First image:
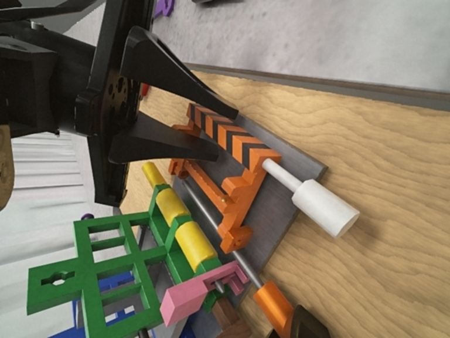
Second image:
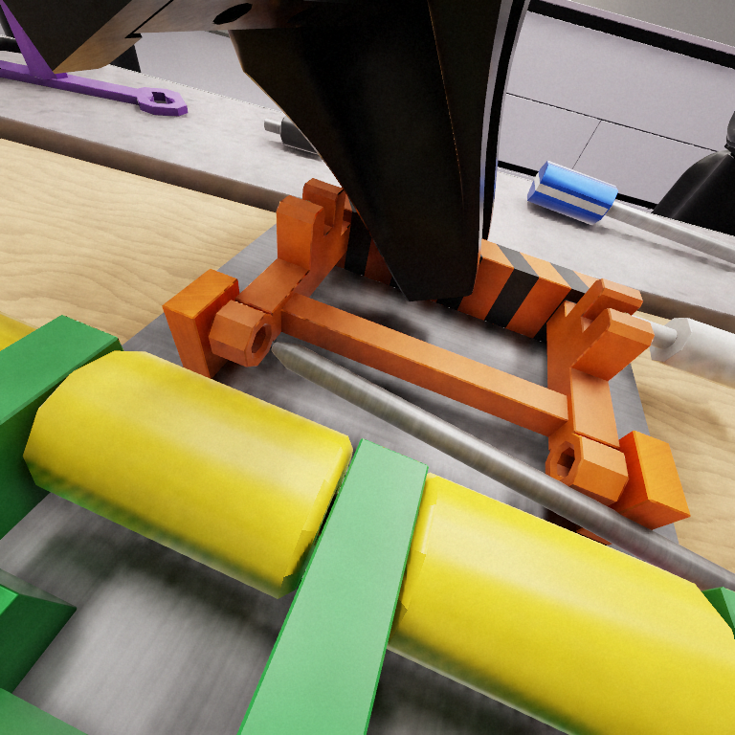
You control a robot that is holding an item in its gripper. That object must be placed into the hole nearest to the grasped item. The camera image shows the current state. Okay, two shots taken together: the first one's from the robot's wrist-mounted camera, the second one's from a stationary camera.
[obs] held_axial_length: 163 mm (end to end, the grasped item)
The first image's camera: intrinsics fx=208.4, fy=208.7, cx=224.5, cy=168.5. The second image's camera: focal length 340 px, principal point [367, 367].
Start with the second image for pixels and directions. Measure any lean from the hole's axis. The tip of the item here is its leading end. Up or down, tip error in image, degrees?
Up 6.2°
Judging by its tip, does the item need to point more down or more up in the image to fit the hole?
down
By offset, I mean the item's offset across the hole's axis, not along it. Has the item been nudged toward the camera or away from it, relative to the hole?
Toward it
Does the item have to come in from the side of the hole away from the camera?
No
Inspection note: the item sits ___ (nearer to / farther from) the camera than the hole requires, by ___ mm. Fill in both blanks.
Nearer to, 4 mm
